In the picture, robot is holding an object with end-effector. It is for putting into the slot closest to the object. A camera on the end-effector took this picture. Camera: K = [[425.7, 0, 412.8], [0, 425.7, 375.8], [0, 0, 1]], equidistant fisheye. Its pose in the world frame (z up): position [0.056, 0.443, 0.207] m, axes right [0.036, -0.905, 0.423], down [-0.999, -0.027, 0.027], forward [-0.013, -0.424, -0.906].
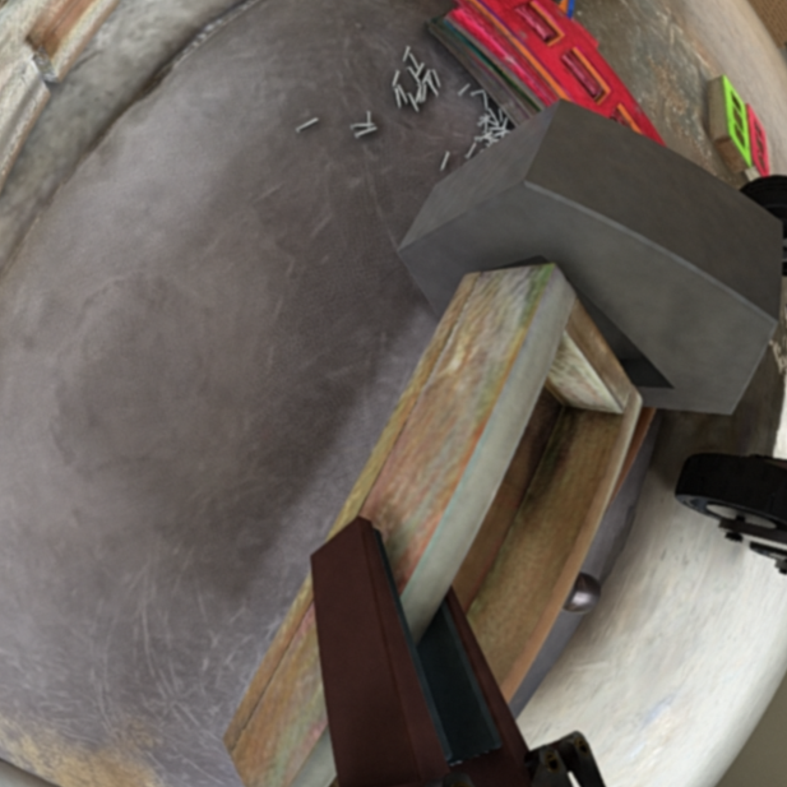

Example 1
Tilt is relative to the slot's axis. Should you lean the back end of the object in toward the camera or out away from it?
away
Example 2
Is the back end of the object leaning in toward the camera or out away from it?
toward
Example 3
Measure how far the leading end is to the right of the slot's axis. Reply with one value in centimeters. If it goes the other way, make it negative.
-0.4
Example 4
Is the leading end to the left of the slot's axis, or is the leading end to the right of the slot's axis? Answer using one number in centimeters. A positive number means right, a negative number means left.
-0.4
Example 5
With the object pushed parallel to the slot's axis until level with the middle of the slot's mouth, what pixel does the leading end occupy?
[572, 325]
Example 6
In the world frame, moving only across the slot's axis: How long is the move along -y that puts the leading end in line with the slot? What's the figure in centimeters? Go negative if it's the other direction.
0.5
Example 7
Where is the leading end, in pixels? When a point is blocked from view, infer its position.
[566, 342]
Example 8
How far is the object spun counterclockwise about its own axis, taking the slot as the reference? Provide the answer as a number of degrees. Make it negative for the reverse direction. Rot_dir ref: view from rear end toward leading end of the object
-11.9
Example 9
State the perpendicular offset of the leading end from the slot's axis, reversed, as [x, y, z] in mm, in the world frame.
[-2.7, -5.5, -1.3]
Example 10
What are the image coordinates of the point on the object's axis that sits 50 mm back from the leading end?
[514, 469]
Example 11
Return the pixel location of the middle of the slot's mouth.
[579, 334]
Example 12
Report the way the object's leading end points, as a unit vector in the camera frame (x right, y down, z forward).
[0.45, -0.86, 0.25]
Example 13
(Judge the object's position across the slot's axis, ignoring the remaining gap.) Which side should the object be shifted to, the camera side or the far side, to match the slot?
The far side, 5 mm.
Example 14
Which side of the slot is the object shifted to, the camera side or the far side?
The camera side, 5 mm.
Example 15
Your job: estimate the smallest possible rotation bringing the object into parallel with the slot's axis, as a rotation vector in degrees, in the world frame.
[-2, -3, 3]
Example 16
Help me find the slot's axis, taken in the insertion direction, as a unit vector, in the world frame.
[0.90, -0.44, 0.00]
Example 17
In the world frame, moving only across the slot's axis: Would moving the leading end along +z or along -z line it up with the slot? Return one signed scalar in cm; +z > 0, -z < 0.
-0.1
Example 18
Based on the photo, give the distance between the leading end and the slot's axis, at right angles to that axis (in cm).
0.6 cm
